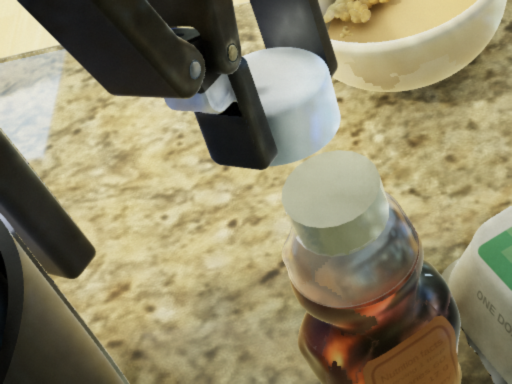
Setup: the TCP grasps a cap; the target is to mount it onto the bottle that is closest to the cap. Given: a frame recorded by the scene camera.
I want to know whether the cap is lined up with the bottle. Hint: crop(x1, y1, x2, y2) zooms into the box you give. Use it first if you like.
crop(180, 30, 440, 290)
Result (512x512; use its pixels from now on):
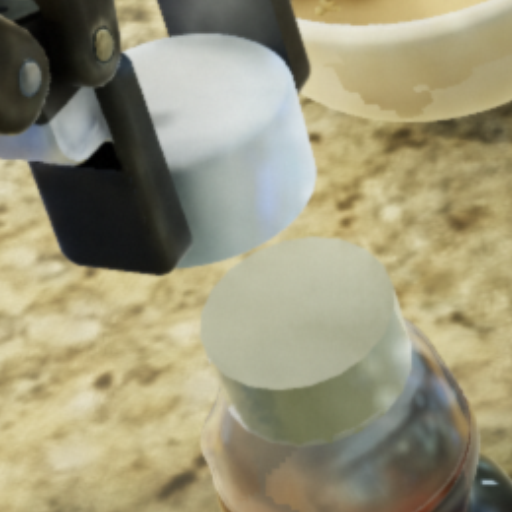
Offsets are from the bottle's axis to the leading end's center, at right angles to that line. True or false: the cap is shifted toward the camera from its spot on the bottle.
False
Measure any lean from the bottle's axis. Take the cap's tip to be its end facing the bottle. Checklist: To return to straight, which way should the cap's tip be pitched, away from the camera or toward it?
The tip should be pitched 7° away from the camera.
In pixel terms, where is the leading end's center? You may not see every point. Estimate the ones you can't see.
(195, 191)
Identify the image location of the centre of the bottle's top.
(295, 310)
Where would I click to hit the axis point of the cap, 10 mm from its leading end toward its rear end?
(183, 143)
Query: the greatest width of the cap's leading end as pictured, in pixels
245
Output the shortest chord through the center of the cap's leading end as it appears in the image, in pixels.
145
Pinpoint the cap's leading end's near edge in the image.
(221, 262)
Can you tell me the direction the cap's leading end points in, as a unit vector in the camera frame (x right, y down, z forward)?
[0.20, 0.75, 0.63]
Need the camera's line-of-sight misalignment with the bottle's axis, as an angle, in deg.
43
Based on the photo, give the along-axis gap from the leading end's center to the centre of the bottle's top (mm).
33
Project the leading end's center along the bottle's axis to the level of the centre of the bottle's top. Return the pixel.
(243, 318)
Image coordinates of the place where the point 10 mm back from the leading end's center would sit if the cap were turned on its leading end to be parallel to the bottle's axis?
(179, 149)
